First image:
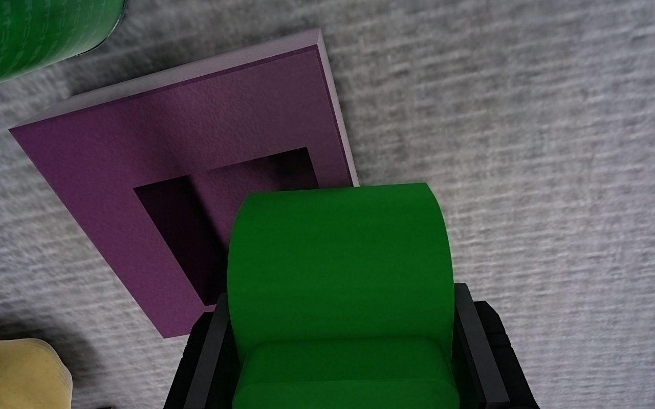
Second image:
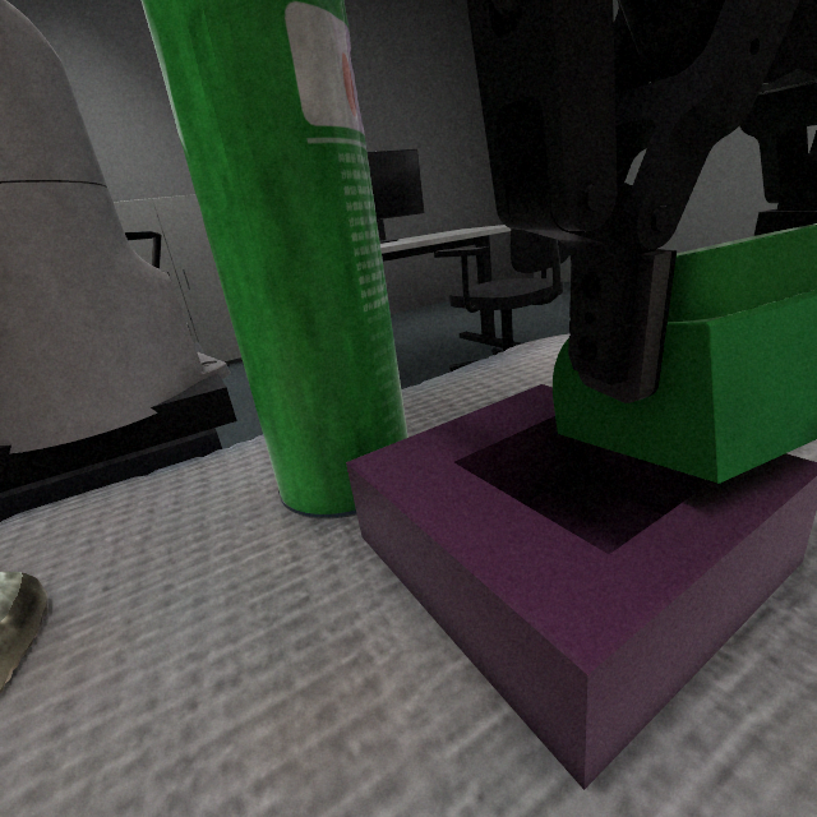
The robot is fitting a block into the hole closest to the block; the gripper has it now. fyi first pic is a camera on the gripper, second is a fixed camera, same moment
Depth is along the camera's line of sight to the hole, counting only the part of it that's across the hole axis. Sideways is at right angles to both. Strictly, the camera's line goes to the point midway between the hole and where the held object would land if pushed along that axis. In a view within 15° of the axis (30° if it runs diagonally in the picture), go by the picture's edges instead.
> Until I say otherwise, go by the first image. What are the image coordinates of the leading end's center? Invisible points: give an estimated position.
(341, 261)
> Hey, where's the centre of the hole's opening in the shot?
(248, 237)
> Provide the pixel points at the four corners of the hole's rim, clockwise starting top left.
(132, 188), (306, 146), (348, 279), (205, 306)
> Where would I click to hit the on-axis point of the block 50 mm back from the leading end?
(341, 367)
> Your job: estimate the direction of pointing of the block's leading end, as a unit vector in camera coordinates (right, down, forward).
[0.03, -0.39, 0.92]
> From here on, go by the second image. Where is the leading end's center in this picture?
(695, 425)
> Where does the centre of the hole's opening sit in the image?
(587, 460)
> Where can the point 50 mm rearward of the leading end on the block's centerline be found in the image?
(685, 263)
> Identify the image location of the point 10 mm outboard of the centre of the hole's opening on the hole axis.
(588, 432)
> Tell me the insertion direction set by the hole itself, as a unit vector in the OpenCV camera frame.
[0.13, 0.91, 0.38]
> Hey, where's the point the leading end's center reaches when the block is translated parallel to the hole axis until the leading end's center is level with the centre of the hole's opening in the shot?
(693, 441)
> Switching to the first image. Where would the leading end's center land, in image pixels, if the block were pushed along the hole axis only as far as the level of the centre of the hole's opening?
(341, 251)
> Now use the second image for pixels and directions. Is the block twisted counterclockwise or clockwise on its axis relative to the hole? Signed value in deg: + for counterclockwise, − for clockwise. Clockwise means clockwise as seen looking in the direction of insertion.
-9.9
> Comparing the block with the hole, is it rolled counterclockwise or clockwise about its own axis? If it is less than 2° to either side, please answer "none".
clockwise
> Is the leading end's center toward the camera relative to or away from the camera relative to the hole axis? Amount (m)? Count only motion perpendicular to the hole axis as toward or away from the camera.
away, 0.0196 m
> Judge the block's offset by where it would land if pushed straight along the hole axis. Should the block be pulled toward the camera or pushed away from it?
pulled
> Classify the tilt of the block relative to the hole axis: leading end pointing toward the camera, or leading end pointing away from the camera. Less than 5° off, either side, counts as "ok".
toward
